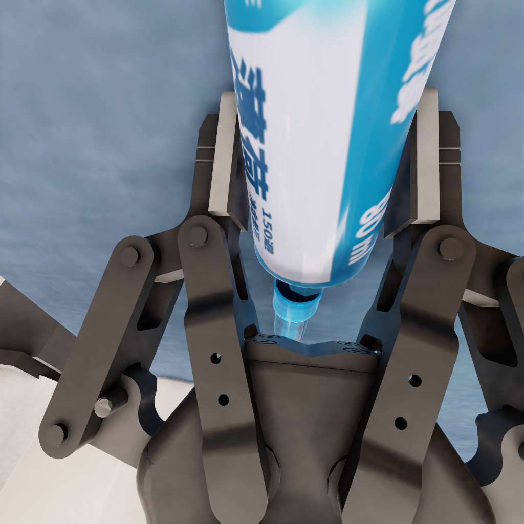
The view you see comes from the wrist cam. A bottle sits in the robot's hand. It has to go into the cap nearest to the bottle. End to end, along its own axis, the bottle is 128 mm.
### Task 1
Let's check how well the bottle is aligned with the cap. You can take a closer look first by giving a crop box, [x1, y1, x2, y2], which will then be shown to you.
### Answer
[210, 180, 390, 360]
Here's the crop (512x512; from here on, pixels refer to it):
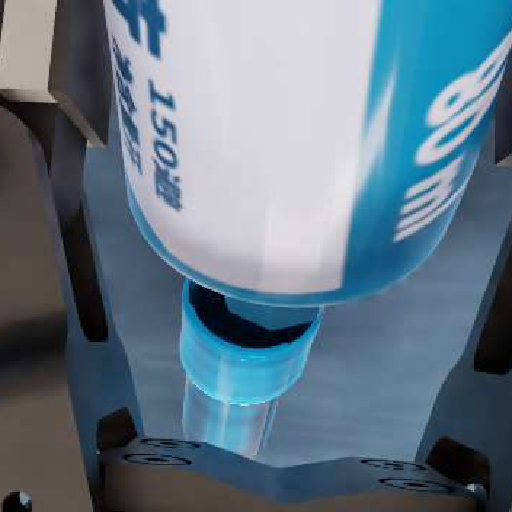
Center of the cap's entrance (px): [253, 293]
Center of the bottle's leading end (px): [275, 281]
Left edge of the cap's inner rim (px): [192, 279]
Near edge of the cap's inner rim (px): [241, 345]
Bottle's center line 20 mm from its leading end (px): [283, 197]
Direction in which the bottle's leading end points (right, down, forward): [0.06, 0.64, 0.76]
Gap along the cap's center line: 1.3 mm
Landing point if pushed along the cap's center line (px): [274, 286]
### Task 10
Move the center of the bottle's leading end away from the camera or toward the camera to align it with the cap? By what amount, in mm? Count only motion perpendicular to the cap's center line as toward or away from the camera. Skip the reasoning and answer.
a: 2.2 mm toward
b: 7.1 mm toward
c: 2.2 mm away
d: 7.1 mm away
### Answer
a
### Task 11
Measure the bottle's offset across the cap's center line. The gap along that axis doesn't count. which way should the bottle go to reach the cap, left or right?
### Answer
left
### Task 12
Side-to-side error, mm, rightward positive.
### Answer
3.0 mm
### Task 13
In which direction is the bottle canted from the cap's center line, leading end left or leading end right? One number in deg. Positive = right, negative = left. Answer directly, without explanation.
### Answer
+5
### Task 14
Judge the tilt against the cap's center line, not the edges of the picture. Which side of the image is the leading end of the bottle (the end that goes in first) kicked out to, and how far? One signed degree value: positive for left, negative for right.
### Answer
-5°
